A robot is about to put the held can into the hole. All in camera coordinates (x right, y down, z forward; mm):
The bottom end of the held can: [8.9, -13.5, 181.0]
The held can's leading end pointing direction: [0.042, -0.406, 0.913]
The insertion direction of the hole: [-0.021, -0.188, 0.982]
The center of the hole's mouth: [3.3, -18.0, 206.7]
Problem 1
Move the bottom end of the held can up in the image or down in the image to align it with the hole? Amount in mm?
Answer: 0 mm
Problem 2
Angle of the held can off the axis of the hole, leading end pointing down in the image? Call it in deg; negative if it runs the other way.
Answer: -13
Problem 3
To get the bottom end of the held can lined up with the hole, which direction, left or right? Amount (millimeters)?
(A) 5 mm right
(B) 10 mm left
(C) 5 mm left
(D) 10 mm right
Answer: C
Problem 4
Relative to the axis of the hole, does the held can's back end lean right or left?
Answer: left
